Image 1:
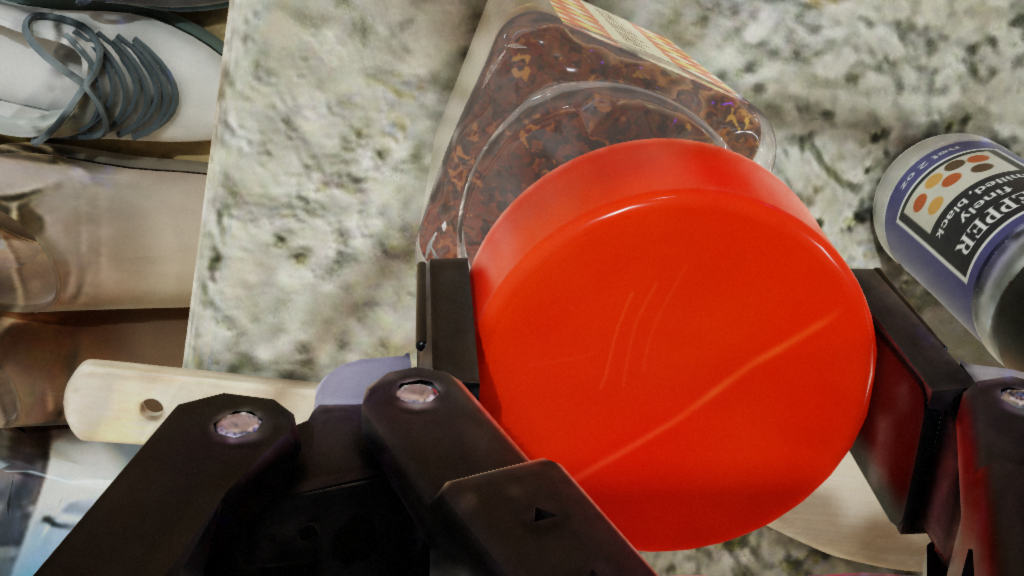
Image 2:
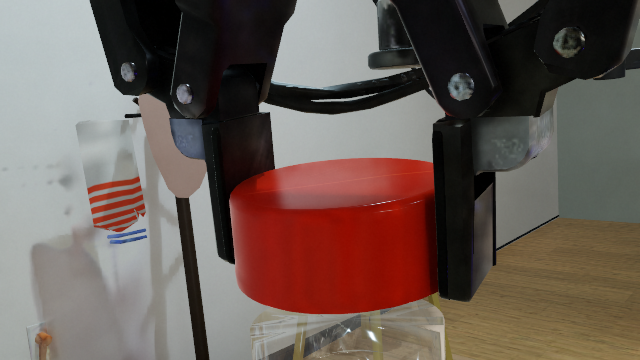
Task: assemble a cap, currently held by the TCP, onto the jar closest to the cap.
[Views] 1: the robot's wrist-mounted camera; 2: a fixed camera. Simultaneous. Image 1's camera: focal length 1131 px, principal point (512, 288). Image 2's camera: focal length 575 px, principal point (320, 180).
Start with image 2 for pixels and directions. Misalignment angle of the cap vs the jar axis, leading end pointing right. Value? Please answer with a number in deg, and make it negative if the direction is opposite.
+0.8
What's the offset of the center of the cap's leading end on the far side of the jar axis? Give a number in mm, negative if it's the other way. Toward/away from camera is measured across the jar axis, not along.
-4.2
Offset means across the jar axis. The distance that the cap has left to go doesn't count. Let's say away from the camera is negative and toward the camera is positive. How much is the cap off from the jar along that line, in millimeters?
+4.2 mm
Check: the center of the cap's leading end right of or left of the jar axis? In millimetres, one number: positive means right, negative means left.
+1.7
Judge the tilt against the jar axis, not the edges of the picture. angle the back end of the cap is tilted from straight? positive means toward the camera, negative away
+5.3°
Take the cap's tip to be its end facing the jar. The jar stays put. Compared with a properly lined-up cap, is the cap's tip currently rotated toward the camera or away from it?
The tip is rotated 5.3° away from the camera.
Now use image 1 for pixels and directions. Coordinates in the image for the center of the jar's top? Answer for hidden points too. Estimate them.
(614, 264)
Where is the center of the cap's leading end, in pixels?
(647, 316)
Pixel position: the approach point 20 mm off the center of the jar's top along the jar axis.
(628, 308)
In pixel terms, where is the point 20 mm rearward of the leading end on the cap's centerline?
(670, 383)
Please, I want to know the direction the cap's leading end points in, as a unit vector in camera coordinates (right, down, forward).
[-0.05, -0.42, 0.91]
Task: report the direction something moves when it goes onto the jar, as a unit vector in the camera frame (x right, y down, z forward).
[-0.02, -0.34, 0.94]
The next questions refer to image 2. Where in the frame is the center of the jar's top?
(346, 319)
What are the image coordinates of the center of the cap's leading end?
(349, 264)
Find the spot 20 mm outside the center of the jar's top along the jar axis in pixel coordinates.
(341, 244)
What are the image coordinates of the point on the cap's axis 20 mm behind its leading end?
(342, 186)
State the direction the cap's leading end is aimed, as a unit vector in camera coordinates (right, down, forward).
[0.09, 0.97, 0.22]
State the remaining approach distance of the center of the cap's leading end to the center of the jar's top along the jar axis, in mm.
15.7 mm
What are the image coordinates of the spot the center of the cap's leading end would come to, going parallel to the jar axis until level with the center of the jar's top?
(353, 325)
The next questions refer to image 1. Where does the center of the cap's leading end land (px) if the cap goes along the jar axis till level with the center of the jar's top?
(634, 281)
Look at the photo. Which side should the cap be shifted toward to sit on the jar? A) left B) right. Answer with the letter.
A
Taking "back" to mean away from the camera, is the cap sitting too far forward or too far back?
too far back
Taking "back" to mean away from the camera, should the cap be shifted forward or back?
forward
